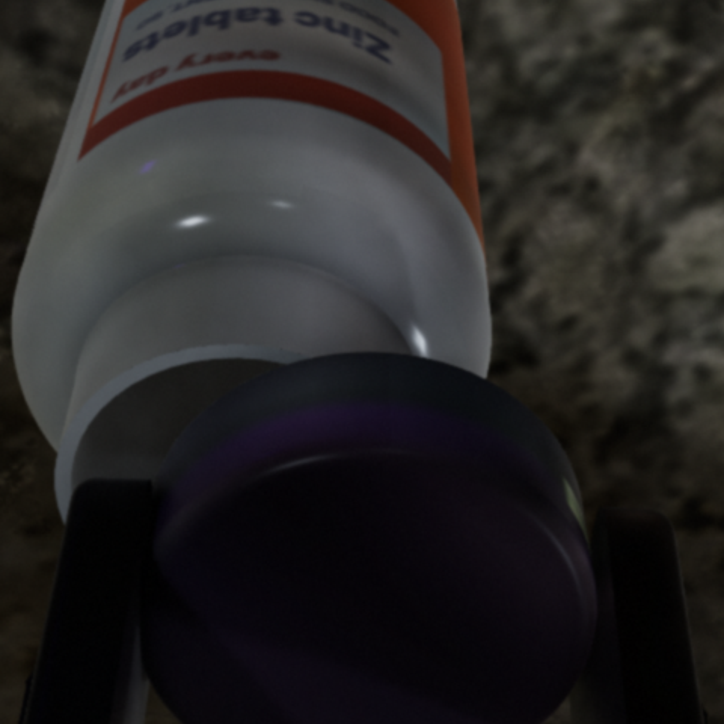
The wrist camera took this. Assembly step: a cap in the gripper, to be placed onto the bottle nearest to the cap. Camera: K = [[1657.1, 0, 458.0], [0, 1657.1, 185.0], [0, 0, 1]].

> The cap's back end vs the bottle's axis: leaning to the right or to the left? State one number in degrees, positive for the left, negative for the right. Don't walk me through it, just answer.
0
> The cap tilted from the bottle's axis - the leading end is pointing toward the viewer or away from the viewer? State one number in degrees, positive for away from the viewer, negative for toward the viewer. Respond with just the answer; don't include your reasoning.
3
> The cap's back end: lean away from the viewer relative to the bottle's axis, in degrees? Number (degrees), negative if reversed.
-3
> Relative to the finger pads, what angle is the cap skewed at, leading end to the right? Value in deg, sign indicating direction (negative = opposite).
-1
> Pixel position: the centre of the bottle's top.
(239, 490)
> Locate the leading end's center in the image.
(366, 527)
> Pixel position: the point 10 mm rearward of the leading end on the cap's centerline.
(366, 604)
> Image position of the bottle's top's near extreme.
(243, 342)
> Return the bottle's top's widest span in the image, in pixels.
367 px
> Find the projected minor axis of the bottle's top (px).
276 px
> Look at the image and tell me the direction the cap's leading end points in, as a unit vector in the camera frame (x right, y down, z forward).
[-0.05, -0.48, 0.88]
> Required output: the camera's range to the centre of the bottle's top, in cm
15.8 cm
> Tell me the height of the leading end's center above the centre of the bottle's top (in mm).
5 mm
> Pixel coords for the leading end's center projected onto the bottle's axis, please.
(236, 525)
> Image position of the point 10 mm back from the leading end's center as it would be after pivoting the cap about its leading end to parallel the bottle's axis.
(366, 608)
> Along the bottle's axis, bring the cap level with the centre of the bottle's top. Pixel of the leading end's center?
(366, 493)
